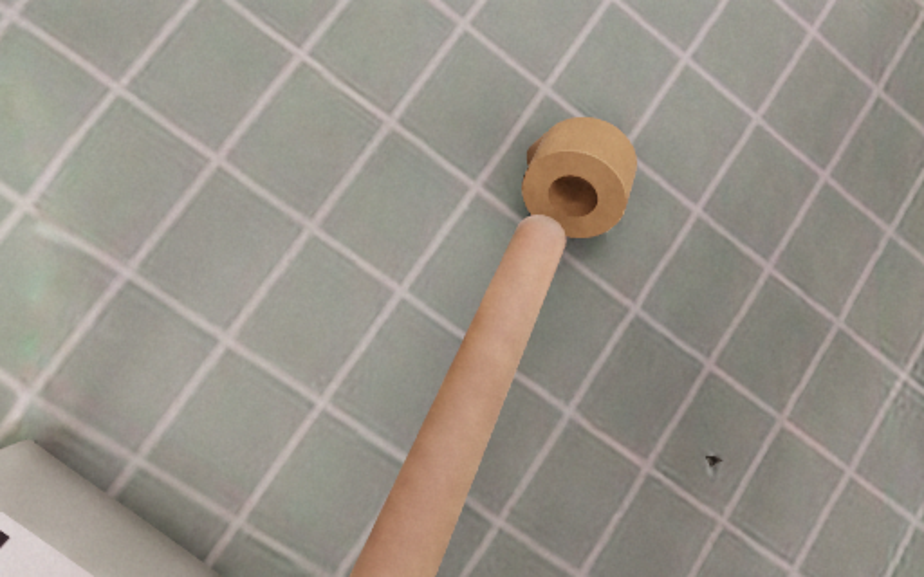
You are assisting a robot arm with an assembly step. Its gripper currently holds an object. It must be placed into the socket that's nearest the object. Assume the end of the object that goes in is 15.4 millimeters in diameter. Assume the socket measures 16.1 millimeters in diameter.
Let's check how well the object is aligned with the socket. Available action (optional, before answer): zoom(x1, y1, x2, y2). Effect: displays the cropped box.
zoom(440, 90, 670, 320)
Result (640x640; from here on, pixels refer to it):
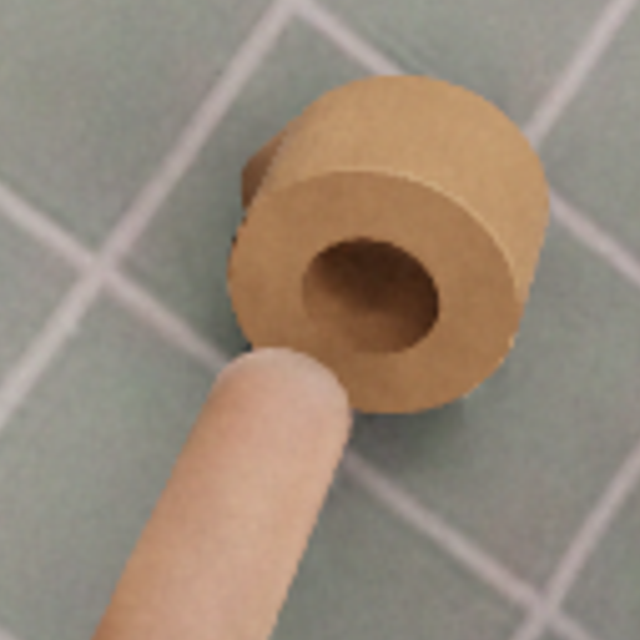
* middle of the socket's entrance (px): (369, 298)
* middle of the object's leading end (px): (289, 390)
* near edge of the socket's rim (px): (391, 243)
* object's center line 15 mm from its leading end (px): (250, 480)
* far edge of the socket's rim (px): (348, 349)
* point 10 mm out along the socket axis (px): (349, 349)
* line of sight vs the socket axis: 37°
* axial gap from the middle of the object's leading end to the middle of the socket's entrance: 21 mm
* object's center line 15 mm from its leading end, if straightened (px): (252, 479)
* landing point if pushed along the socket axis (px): (334, 281)
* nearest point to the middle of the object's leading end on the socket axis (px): (326, 407)
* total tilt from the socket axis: 1°
